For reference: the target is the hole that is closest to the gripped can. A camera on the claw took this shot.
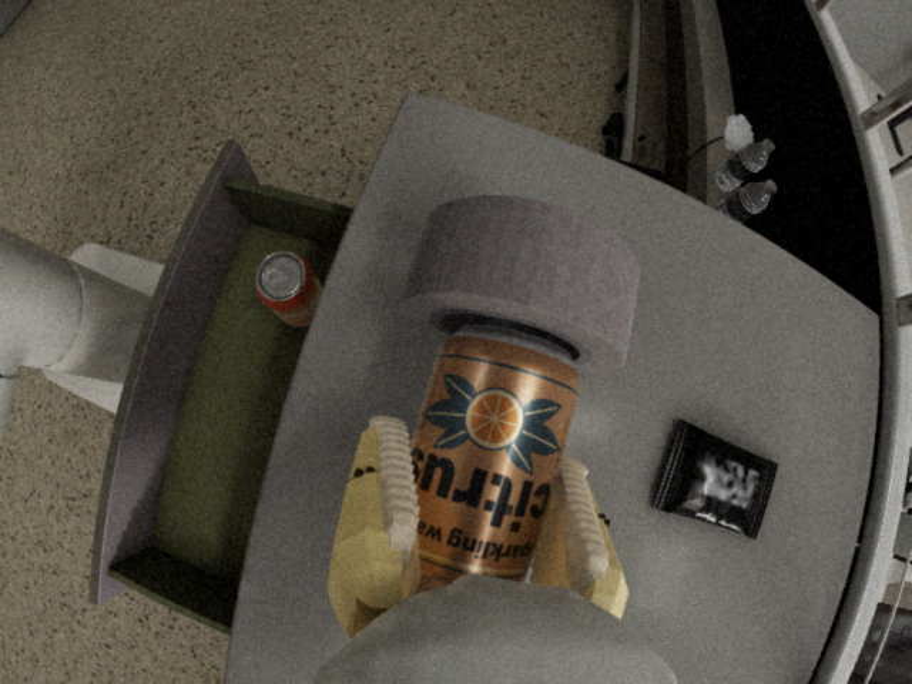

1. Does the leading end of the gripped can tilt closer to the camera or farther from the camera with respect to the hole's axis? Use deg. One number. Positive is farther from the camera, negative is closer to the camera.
0
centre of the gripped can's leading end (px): (515, 344)
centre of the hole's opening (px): (509, 340)
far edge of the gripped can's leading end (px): (512, 355)
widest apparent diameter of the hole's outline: 143 px
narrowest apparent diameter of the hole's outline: 34 px
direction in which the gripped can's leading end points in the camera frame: [0.27, -0.94, 0.19]
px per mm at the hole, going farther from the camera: 0.5
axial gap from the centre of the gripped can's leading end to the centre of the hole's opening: 2.1 mm
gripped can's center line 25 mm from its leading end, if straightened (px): (501, 398)
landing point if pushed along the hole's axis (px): (516, 340)
